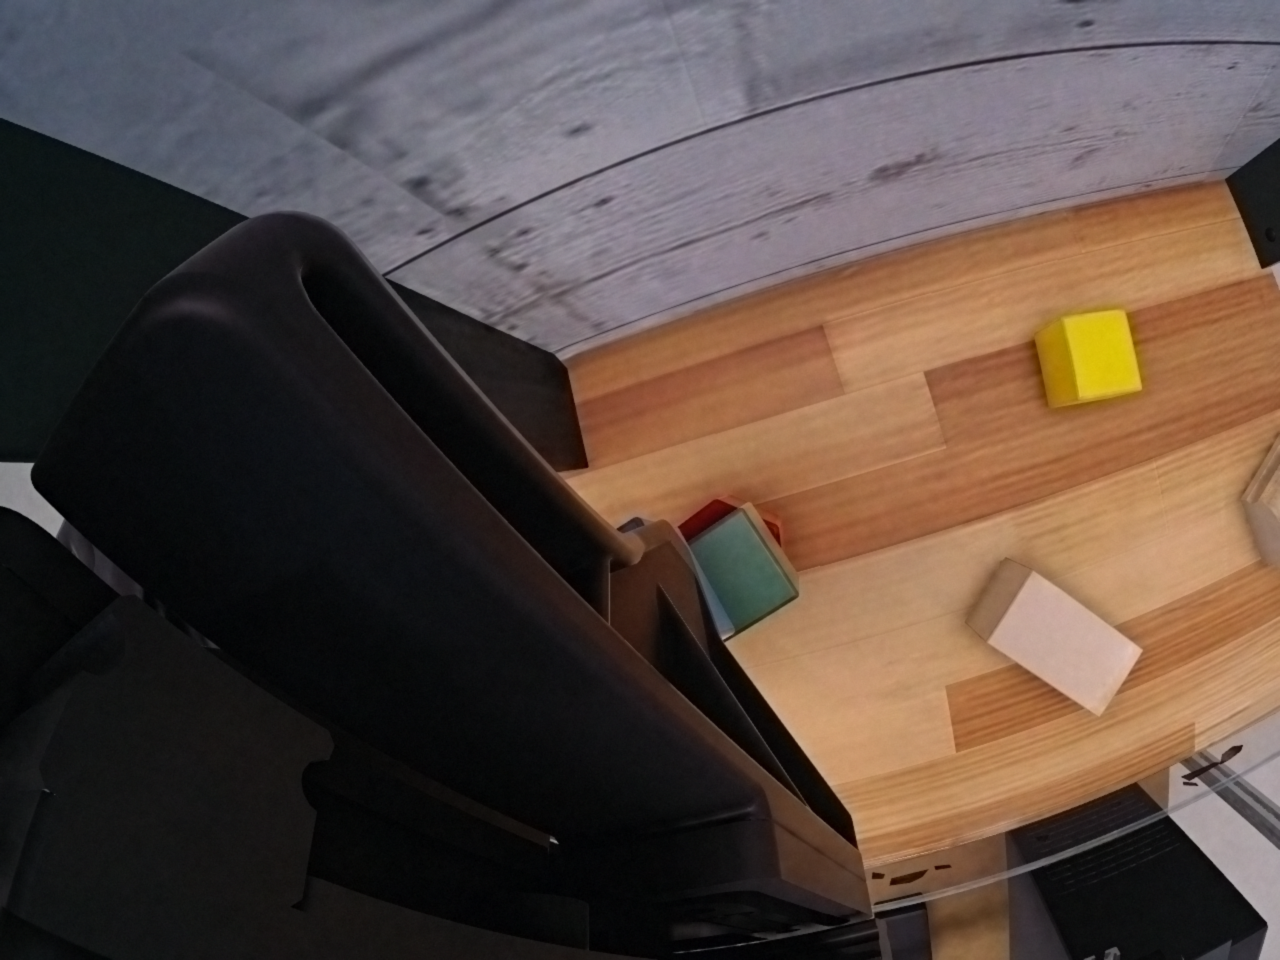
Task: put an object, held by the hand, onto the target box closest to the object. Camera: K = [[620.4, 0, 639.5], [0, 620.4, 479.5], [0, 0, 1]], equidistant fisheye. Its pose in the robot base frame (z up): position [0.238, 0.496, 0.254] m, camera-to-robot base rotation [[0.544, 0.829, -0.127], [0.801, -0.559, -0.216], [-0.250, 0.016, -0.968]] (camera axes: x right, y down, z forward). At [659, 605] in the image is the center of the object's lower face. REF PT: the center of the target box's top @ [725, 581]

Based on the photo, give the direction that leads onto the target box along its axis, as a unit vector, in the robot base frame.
[0.00, 0.00, -1.00]
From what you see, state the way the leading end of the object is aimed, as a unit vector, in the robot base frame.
[0.21, 0.01, -0.98]
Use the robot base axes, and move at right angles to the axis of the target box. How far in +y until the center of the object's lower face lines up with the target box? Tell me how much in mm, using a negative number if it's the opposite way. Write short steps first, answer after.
Move right ≈ 15.1 mm, along [0.56, 0.83, 0.00]
Move down in the image ≈ -4.7 mm, along [0.83, -0.56, 0.00]
y: 15.1 × 0.83 + -4.7 × -0.56 = 15.2 mm
Answer: 15.2
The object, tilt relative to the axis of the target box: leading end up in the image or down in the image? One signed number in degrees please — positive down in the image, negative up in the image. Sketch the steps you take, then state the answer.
Leading end at [659, 605]
10 mm back along its center line: [645, 607]
If it were straight, that would be at [650, 614]
The difference has a component of 6.8 px up in the image
At about 4.09 px/mm, that's 6.8 / 4.09 = 1.7 mm
Its back end leans asin(1.7 / 10) = 10° that way, so its leading end points down in the image
Answer: 10
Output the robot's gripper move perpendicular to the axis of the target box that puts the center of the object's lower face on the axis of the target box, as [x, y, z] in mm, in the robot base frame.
[4.6, 15.1, 0.0]
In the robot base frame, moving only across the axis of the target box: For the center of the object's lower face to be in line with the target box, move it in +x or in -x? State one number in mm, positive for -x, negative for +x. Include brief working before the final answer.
Move right ≈ 15.1 mm, along [0.56, 0.83, 0.00]
Move down in the image ≈ -4.7 mm, along [0.83, -0.56, 0.00]
x: 15.1 × 0.56 + -4.7 × 0.83 = 4.6 mm
Answer: -4.6
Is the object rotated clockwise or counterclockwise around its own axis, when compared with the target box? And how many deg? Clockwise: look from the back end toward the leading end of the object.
Clockwise, 1°
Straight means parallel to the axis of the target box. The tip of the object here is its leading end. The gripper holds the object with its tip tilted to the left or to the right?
The tip is tilted to the right.
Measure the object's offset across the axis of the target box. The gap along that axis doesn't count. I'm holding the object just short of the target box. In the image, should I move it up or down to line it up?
up
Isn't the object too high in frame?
No
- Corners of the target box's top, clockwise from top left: [651, 565], [741, 505], [801, 596], [709, 653]
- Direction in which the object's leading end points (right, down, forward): [0.37, 0.15, 0.92]
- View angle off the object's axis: 20°
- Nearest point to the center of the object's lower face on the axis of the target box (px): [719, 590]
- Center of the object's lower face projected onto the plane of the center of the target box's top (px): [670, 596]
